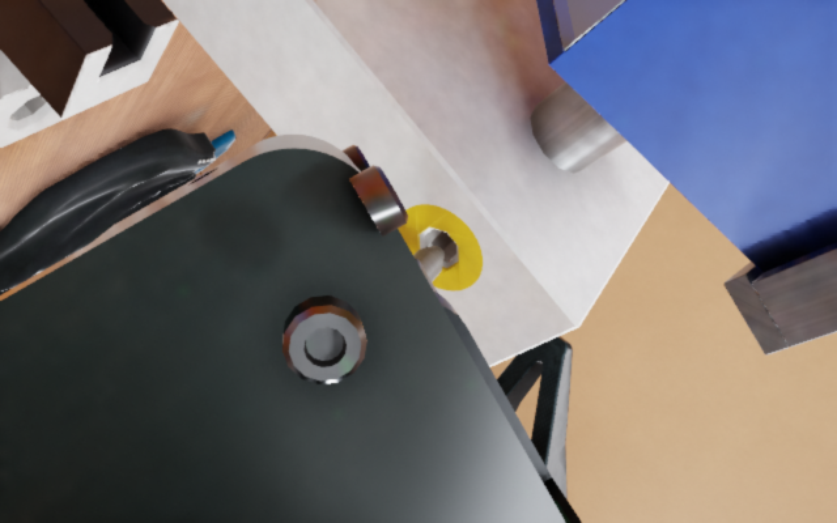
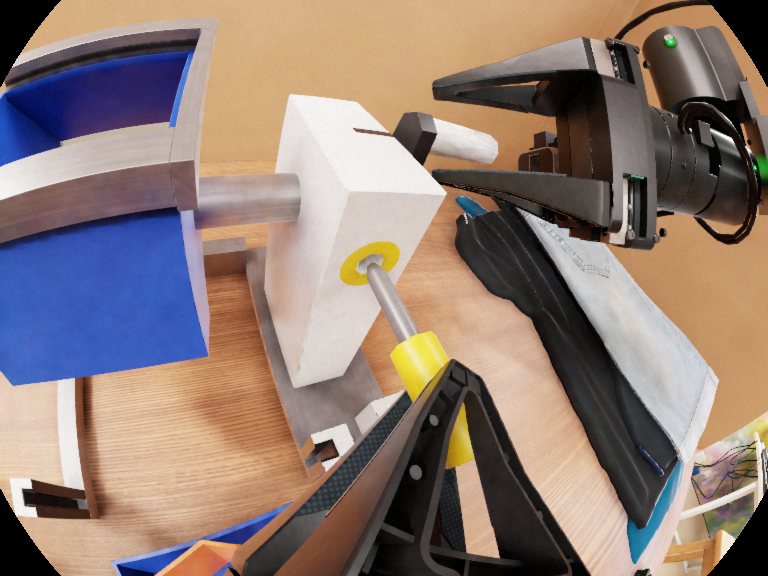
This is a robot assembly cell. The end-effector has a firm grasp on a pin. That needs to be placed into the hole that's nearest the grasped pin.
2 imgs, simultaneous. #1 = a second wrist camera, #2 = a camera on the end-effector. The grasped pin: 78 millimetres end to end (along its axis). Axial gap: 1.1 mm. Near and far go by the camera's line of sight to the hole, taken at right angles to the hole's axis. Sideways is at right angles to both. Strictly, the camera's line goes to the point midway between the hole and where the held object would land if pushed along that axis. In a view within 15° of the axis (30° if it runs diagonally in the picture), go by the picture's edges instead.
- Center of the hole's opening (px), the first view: (438, 248)
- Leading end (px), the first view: (437, 252)
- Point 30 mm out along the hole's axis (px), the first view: (373, 314)
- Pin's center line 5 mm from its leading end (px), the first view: (428, 262)
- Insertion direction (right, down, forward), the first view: [0.52, -0.52, 0.68]
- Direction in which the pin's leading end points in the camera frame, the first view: [0.49, -0.52, 0.70]
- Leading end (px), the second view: (371, 265)
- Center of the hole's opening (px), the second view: (370, 264)
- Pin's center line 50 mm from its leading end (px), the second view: (431, 380)
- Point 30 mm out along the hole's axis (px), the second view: (405, 327)
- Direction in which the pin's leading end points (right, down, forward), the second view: [-0.40, -0.77, 0.50]
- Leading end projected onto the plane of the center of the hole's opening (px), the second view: (370, 263)
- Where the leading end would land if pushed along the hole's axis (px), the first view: (439, 250)
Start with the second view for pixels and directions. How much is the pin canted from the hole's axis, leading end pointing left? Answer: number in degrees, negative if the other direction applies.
-1
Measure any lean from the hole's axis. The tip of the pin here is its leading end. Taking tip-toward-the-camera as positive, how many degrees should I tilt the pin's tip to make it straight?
2 degrees
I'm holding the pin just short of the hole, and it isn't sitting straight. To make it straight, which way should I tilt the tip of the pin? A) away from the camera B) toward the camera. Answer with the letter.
B
